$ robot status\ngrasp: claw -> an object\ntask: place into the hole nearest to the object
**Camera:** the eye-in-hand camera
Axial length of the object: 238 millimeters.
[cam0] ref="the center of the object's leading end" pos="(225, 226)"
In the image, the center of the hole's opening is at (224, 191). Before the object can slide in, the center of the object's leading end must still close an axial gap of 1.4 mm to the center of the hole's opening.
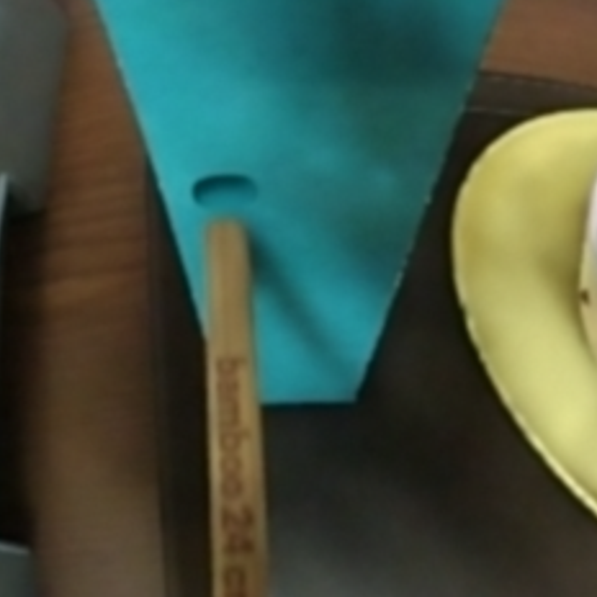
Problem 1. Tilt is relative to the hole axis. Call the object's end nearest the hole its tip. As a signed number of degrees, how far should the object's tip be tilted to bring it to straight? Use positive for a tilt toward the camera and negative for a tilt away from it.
+3°

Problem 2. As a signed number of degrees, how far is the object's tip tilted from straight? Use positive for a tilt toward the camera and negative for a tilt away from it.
-3°
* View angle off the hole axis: 51 deg
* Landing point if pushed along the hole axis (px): (225, 220)
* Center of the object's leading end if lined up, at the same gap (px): (225, 197)

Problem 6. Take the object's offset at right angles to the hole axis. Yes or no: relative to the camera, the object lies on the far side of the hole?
Yes

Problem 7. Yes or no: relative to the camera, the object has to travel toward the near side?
Yes
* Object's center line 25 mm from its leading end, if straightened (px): (234, 347)

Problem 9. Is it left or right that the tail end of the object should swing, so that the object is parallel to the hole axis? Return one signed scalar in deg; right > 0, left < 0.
+1
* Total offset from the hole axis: 9 mm
